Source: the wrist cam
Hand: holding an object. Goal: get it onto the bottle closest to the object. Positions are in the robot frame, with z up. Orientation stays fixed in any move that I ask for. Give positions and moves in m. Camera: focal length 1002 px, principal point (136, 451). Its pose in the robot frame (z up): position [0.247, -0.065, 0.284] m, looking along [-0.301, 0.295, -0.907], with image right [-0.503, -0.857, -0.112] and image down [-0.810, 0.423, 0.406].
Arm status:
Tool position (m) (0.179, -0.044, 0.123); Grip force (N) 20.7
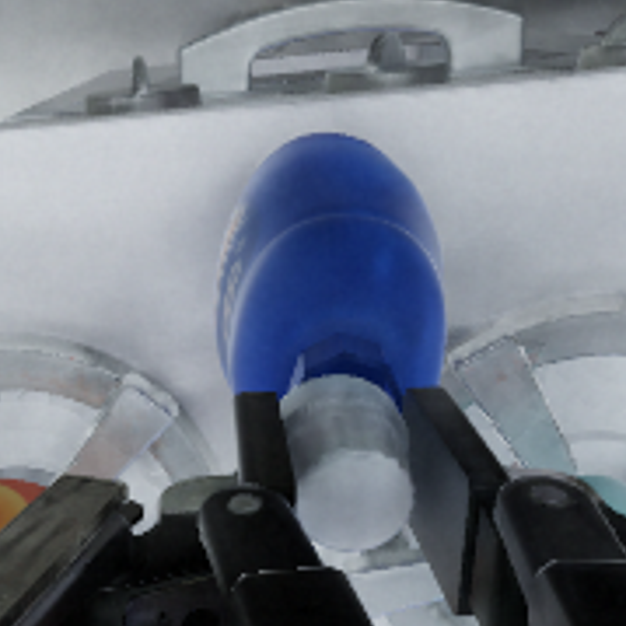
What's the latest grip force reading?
20.7 N
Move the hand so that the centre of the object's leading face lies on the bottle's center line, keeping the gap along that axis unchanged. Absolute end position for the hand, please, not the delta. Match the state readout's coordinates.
(0.183, -0.049, 0.123)
